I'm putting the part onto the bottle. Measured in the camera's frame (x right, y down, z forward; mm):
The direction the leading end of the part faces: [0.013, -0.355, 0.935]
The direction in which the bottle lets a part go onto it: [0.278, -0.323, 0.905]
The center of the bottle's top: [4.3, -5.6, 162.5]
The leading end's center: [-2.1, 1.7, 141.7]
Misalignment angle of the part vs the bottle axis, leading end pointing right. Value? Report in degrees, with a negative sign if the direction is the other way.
-15

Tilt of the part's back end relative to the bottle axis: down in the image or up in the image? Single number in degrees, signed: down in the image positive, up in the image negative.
1

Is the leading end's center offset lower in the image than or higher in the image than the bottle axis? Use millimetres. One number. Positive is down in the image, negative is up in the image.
0
